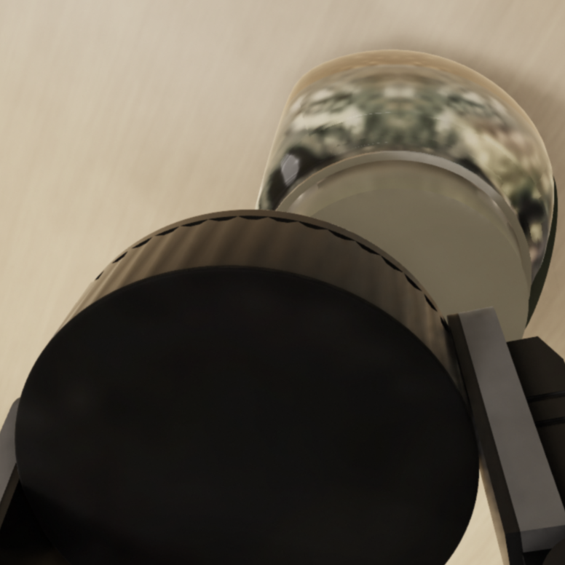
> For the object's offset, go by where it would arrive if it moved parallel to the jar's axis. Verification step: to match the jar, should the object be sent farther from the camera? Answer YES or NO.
YES

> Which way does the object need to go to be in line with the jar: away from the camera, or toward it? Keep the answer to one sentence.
It needs to go away from the camera.

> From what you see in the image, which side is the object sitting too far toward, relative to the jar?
The left

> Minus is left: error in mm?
-23.6 mm

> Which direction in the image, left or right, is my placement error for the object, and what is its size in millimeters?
Left, 23.6 mm
